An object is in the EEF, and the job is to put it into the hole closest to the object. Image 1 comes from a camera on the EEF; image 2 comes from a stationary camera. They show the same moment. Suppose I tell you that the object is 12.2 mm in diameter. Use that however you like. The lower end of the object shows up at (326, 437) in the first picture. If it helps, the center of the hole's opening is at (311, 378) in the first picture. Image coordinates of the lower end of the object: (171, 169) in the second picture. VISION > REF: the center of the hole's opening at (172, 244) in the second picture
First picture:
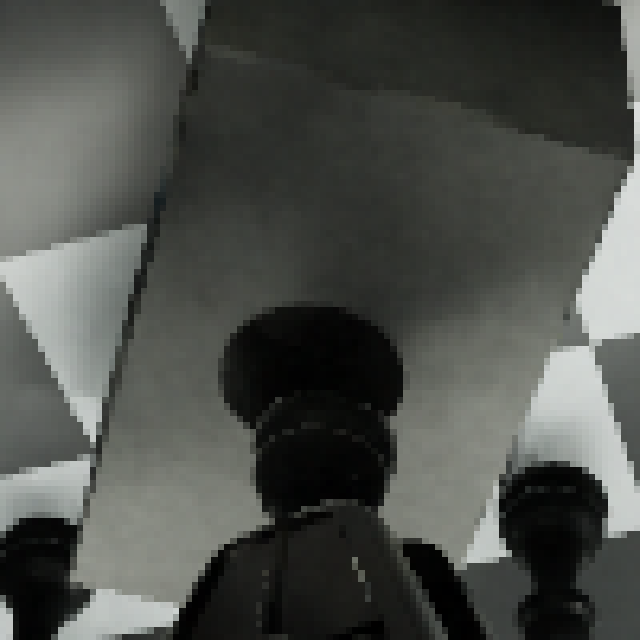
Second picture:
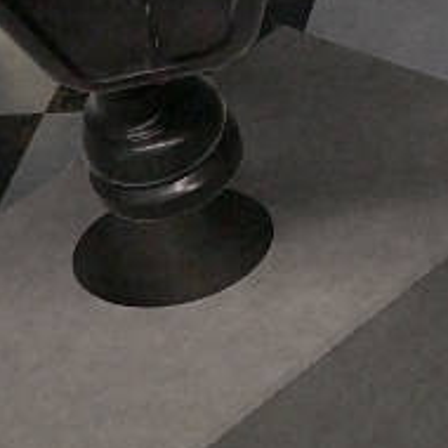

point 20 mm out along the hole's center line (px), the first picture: (296, 534)
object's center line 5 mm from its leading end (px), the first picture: (319, 483)
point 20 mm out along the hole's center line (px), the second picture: (122, 30)
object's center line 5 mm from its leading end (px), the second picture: (150, 121)
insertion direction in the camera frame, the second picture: [0.18, 0.81, 0.57]
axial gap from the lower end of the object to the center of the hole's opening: 8 mm
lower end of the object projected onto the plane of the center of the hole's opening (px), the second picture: (189, 249)
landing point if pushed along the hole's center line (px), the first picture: (331, 380)
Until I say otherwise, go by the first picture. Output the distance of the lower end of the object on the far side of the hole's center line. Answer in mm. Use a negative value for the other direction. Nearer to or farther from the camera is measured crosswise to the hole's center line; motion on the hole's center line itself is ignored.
0
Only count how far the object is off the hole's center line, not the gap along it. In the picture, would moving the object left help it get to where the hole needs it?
Yes
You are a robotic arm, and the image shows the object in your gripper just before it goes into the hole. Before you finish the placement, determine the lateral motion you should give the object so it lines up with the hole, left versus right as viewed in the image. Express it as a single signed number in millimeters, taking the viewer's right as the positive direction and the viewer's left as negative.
-2 mm
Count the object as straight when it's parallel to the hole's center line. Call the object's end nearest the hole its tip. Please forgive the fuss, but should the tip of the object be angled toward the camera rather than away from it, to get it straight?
No
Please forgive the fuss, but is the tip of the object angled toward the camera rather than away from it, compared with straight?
Yes
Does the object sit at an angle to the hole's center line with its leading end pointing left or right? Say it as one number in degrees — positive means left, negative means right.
-3
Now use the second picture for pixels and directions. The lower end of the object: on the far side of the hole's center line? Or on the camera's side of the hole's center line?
camera's side
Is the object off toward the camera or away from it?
toward
